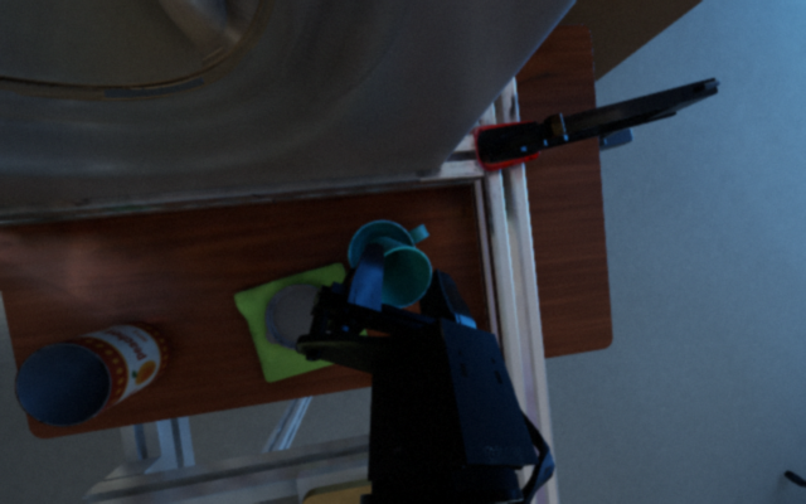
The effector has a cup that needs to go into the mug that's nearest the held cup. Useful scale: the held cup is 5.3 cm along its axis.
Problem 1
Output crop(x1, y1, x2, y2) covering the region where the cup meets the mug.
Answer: crop(320, 190, 450, 320)
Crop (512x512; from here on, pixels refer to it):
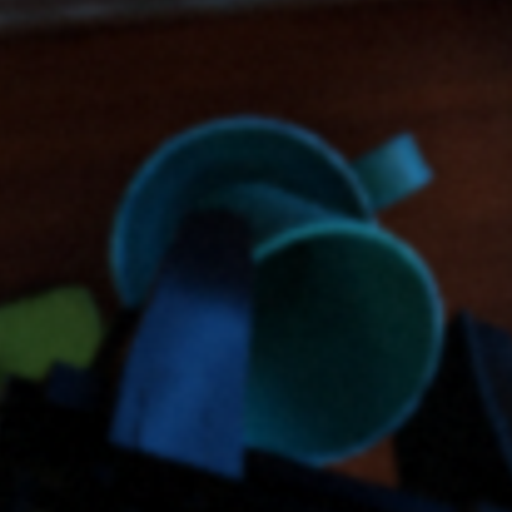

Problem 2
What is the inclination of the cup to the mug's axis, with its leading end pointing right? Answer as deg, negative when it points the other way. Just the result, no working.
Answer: -13

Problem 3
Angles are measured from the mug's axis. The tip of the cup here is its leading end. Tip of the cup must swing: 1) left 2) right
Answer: 2

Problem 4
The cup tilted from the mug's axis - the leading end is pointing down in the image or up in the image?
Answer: Up

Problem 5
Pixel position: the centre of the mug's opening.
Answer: (246, 251)

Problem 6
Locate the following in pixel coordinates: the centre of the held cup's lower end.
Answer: (244, 251)

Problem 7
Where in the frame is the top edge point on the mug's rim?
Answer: (245, 126)

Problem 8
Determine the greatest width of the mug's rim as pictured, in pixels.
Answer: 251 px

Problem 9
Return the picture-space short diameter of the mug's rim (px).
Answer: 247 px

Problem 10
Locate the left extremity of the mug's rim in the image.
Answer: (118, 252)

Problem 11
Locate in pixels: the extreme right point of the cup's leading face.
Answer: (312, 246)

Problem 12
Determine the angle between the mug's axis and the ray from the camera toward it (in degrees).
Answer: 2°

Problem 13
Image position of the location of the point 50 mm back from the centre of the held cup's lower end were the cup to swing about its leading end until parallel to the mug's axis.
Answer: (246, 264)

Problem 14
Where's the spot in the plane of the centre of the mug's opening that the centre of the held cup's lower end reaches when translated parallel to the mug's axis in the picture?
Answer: (244, 250)
